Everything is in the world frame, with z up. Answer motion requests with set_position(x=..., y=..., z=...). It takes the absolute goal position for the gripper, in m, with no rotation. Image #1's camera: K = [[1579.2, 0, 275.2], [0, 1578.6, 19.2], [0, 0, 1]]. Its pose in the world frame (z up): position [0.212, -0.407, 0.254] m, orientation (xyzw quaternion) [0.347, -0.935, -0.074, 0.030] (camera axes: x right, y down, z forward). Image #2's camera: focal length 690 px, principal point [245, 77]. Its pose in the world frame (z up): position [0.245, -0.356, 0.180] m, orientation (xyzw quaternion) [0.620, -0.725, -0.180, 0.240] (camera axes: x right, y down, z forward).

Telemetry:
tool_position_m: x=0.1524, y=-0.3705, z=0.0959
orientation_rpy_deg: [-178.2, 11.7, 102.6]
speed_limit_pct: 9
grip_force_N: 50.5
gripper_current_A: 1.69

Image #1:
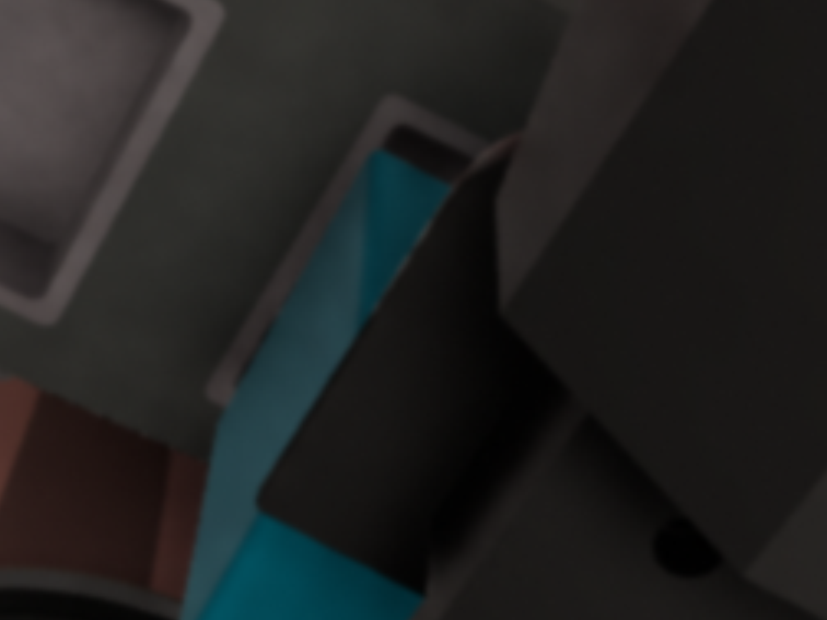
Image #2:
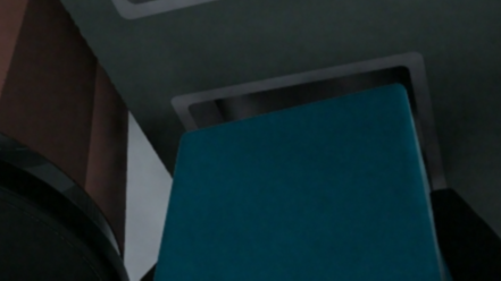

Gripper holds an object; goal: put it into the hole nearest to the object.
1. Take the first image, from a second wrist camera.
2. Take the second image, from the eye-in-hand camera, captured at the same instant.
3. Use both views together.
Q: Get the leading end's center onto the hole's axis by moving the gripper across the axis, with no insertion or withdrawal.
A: set_position(x=0.1493, y=-0.3705, z=0.0953)
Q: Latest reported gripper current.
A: 1.69 A
